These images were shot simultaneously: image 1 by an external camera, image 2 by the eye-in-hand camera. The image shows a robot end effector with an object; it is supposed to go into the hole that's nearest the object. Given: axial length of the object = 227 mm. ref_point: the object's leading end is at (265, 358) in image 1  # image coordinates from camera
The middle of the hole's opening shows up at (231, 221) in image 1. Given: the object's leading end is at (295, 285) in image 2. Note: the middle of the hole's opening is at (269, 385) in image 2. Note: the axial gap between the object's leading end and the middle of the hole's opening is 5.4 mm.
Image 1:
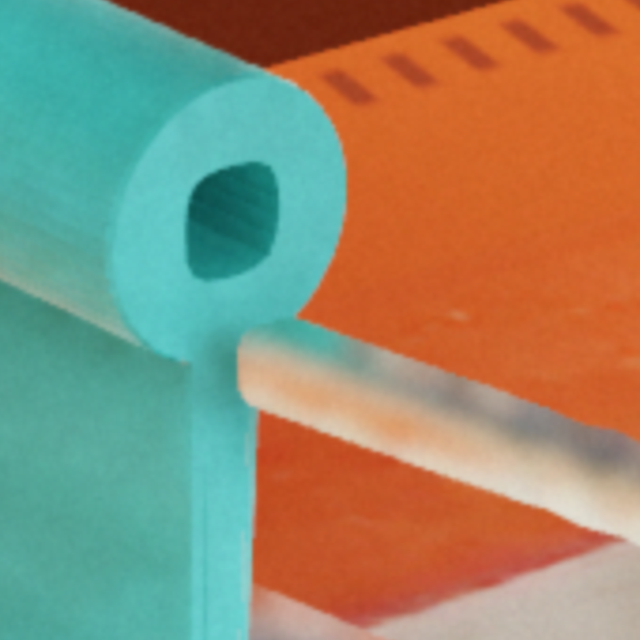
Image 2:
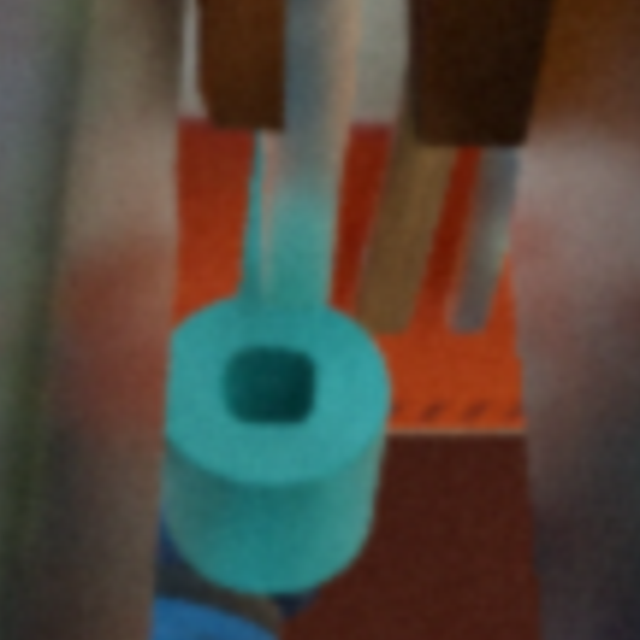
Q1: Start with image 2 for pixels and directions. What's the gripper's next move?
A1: Swing the object's tail end 5 degrees further from the camera, pivoting on its leading end. Shift the object 1.7 mm to the left and 6.8 mm nearer to the camera. Then slide it straight in.
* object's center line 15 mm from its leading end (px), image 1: (423, 415)
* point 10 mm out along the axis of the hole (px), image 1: (336, 269)
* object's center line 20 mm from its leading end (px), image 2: (303, 173)
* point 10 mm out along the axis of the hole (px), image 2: (270, 332)
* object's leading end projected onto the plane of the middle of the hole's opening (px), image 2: (294, 315)
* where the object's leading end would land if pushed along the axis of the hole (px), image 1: (209, 332)
